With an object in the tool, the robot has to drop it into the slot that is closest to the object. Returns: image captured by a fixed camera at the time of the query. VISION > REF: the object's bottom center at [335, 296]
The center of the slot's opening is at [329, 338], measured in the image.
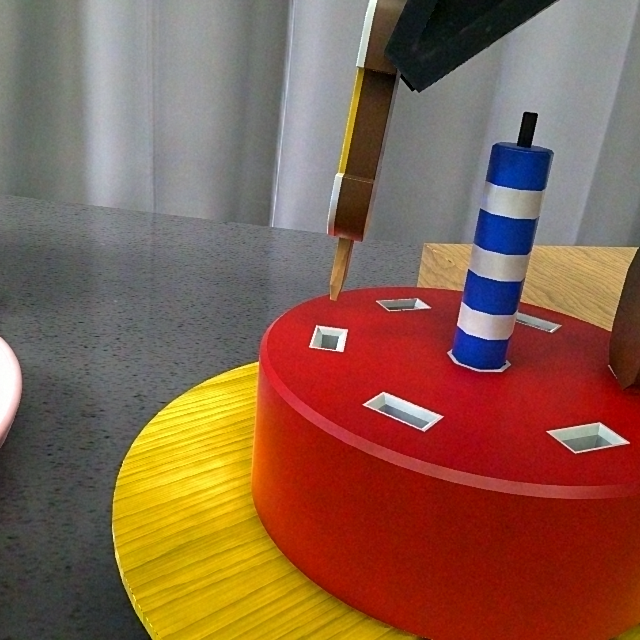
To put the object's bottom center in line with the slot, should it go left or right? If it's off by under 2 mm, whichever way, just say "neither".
neither
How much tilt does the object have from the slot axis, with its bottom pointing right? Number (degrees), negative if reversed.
-5
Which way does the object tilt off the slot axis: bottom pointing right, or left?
left
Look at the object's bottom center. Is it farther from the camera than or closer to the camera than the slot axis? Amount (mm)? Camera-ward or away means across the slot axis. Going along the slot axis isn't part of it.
0 mm
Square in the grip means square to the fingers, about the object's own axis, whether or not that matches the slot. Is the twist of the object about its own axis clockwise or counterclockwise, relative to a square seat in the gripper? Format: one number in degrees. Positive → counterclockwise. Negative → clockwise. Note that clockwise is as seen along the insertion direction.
1
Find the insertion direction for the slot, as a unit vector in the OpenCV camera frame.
[-0.10, 0.92, 0.37]
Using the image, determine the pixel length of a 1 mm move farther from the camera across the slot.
1.6
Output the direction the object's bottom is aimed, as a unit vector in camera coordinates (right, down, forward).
[-0.18, 0.91, 0.36]
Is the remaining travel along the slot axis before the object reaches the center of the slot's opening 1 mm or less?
no
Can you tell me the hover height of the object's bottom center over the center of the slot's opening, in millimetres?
11 mm
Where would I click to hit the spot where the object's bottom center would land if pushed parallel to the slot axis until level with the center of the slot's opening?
[330, 337]
